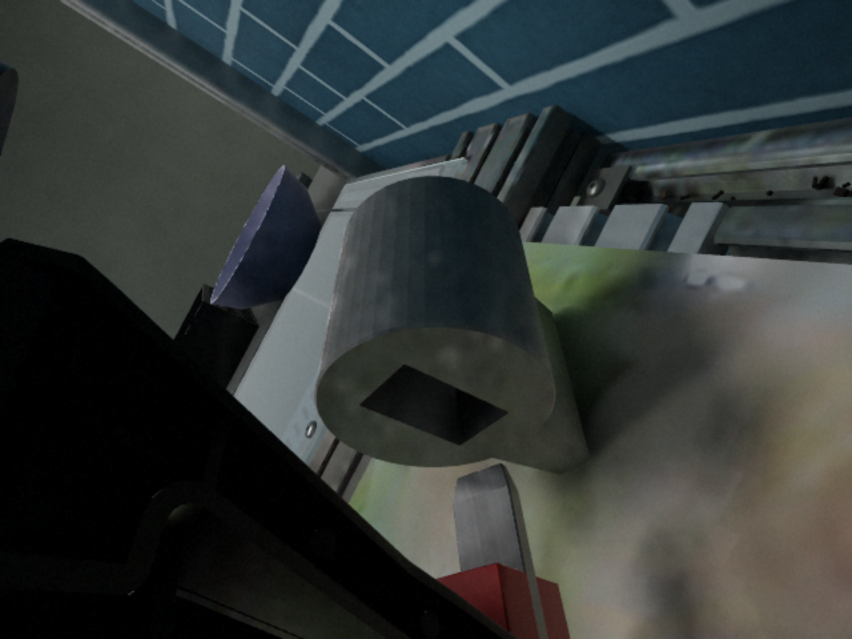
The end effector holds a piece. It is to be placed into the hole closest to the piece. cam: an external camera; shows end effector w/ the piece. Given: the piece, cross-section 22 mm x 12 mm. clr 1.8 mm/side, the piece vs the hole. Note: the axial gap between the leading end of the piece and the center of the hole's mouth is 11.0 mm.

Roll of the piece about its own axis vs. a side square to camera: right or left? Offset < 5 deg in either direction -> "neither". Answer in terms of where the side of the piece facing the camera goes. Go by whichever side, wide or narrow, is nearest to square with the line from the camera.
left
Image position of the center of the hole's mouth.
(434, 408)
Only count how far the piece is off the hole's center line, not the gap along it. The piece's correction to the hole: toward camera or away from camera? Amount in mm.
Toward camera, 5.5 mm.
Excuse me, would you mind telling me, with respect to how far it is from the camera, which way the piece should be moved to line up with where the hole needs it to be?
Nearer the camera
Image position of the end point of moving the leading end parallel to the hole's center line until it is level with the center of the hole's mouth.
(476, 422)
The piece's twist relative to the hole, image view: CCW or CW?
CW
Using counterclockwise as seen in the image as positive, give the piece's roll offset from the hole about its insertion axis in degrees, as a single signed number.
-18
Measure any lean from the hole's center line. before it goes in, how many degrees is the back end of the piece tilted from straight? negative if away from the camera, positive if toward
-6°
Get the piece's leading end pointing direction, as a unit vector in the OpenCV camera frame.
[-0.08, -0.77, 0.64]
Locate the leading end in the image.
(480, 471)
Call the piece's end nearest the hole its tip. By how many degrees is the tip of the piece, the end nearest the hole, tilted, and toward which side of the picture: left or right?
4° to the left
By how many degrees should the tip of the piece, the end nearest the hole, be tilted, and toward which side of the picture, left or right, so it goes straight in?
4° to the right
